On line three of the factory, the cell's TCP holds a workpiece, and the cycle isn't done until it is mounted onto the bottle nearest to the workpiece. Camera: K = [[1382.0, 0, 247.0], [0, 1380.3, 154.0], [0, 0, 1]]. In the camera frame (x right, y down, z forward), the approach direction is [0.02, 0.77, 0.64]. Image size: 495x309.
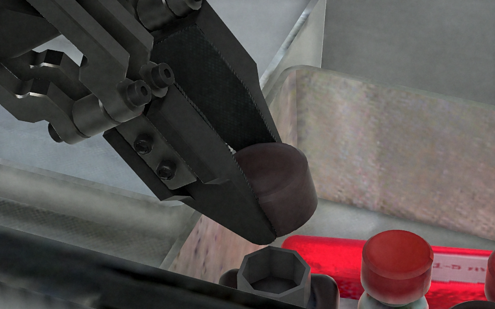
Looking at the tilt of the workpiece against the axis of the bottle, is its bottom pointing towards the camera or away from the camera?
towards

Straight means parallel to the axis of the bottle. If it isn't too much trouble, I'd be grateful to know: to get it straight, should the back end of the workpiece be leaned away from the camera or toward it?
Toward

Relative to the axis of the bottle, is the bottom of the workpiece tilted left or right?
right

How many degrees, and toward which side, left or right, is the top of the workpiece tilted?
13 degrees, left

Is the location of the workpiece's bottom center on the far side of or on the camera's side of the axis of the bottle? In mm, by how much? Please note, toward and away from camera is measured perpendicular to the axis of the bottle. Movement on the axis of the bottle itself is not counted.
0.3 mm to the far side

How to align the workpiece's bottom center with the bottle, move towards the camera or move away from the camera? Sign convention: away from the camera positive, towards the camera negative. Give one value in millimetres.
-0.3
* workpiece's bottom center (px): [272, 209]
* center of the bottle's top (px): [274, 271]
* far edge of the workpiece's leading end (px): [272, 179]
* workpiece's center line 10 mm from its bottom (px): [264, 183]
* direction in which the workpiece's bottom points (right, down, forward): [0.25, 0.76, 0.60]
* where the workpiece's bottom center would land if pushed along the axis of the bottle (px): [273, 270]
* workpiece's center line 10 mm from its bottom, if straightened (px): [272, 183]
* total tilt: 14°
